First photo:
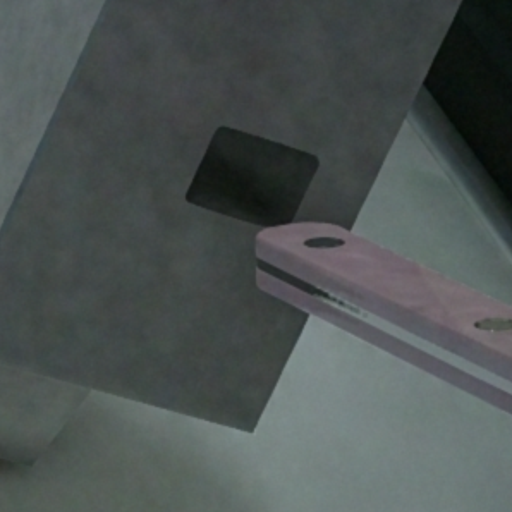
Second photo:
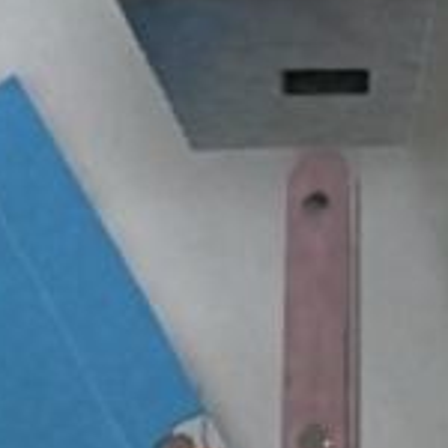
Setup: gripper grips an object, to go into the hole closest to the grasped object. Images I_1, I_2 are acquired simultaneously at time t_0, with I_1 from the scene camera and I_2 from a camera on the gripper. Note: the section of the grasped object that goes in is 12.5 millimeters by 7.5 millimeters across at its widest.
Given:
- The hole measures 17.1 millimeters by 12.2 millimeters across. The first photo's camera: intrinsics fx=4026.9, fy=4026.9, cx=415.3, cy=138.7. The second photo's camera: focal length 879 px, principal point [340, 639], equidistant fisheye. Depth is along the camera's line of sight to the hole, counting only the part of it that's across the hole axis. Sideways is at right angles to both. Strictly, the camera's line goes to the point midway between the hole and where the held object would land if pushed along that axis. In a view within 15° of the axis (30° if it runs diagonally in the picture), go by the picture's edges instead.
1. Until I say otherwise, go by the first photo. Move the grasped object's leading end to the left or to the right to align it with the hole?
right
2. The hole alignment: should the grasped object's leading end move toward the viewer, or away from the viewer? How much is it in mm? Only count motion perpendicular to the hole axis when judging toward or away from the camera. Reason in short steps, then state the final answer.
The first photo: leading end at [283, 249], hole at [252, 179]
The second photo: leading end at [324, 161], hole at [324, 82]
Let g be the gap along the axis, d the offset away from the first photo's camera, and s the offset to the right in the first photo
s ≈ -3.3 mm
In the first photo it looks 9.8 mm out along the axis: 0.54 g + 0.84 d = 9.8
In the second photo it looks 15.8 mm out along the axis: 0.9 g + 0.18 d - 0.4 s = 15.8
Solving: g = 15.8 mm, d = 1.5 mm
Answer: toward, 1.5 mm
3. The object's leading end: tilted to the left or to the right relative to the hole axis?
left
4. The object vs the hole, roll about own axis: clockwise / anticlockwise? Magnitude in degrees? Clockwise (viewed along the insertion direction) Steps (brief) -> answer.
Across its leading end, its midline runs from [283, 223] to [284, 275]
Matched to the hole, that would run from [292, 224] to [274, 275]
So it's rolled about 23° anticlockwise
Answer: anticlockwise, 23 degrees
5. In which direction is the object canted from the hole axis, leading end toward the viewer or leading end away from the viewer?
away
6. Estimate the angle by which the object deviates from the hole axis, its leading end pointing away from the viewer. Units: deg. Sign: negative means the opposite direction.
5
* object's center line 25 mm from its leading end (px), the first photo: [371, 292]
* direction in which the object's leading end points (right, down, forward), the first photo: [-0.48, -0.20, 0.85]
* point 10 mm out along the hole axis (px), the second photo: [324, 127]
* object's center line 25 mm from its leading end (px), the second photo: [323, 274]
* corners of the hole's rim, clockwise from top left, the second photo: [277, 69], [370, 68], [369, 94], [282, 95]
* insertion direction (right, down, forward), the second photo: [0.00, -0.98, -0.18]
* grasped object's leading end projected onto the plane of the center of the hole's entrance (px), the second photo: [324, 89]
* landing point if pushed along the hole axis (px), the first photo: [240, 201]
